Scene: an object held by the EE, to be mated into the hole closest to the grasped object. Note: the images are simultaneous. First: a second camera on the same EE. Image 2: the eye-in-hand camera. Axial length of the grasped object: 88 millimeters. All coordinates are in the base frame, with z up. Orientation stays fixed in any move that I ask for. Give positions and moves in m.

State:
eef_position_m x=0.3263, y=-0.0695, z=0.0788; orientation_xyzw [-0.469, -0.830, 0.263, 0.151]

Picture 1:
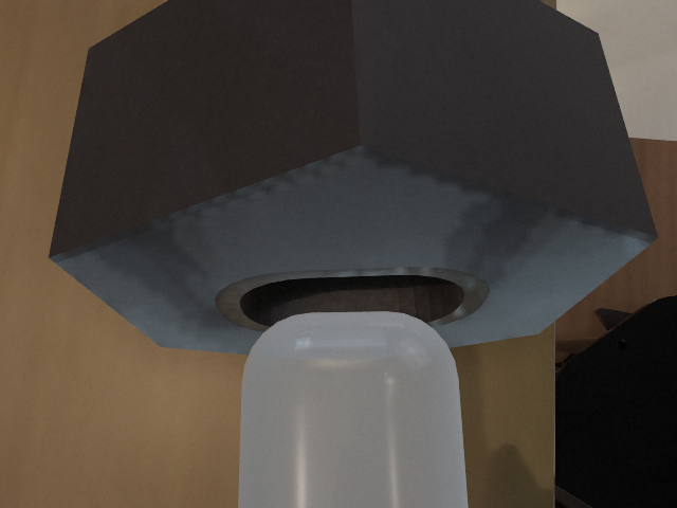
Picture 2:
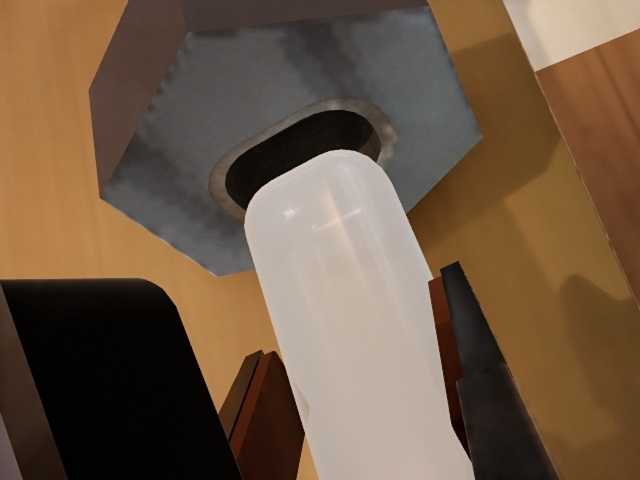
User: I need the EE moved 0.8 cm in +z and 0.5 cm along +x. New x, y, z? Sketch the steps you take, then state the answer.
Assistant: Now at x=0.3263, y=-0.0695, z=0.0788
Move by x=0.0050, y=0.0000, z=0.0080
x: 0.3263 + 0.0050 = 0.3313
y: -0.0695 + 0.0000 = -0.0695
z: 0.0788 + 0.0080 = 0.0868
Answer: x=0.3313, y=-0.0695, z=0.0868
